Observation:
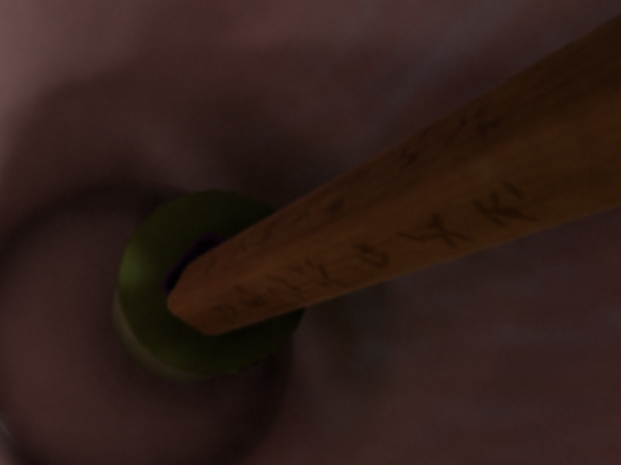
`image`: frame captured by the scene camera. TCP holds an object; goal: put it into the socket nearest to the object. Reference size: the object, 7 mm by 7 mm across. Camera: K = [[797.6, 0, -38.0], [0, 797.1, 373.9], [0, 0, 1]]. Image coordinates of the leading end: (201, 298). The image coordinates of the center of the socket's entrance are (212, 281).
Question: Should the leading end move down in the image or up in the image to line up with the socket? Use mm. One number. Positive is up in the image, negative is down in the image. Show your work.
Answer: Leading end at (201, 298), socket at (212, 281)
Gap along the axis ≈ 5.3 mm
Pushed straight in, it lands at (196, 304)
Its miss has a component of 22.8 px down in the image
Scale that way ≈ 8.38 px/mm
Offset = 22.8 / 8.38 = 2.7 mm
Answer: 2.7
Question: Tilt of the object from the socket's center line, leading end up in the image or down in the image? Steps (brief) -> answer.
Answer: Leading end at (201, 298)
30 mm back along its center line: (360, 227)
If it were straight, that would be at (252, 247)
The difference has a component of 19.3 px up in the image
At about 13.21 px/mm, that's 19.3 / 13.21 = 1.5 mm
Its tail end leans asin(1.5 / 30) = 3° that way, so its leading end points down in the image
Answer: Down
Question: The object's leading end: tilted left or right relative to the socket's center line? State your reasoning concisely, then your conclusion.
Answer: Leading end at (201, 298)
30 mm back along its center line: (360, 227)
If it were straight, that would be at (252, 247)
The difference has a component of 112.3 px right
At about 14.08 px/mm, that's 112.3 / 14.08 = 8.0 mm
Its tail end leans asin(8.0 / 30) = 15° that way, so its leading end points left
Answer: Left
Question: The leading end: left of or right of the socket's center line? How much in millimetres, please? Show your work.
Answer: Leading end at (201, 298), socket at (212, 281)
Gap along the axis ≈ 5.3 mm
Pushed straight in, it lands at (196, 304)
Its miss has a component of 16.5 px left
Scale that way ≈ 8.73 px/mm
Offset = 16.5 / 8.73 = 1.9 mm
Answer: Left, 1.9 mm
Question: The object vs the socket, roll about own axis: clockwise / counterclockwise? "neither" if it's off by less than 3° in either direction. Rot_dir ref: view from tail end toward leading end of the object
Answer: Counterclockwise
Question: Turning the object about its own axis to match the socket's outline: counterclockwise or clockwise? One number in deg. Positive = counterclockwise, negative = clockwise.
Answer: -10
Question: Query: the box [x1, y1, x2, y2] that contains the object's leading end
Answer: [160, 256, 242, 341]
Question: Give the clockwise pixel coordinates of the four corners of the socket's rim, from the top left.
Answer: (208, 230), (266, 276), (216, 332), (159, 285)
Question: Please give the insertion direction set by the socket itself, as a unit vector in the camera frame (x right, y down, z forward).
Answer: [0.17, 0.03, 0.99]
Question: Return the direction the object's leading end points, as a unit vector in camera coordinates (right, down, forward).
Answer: [-0.10, 0.08, 0.99]
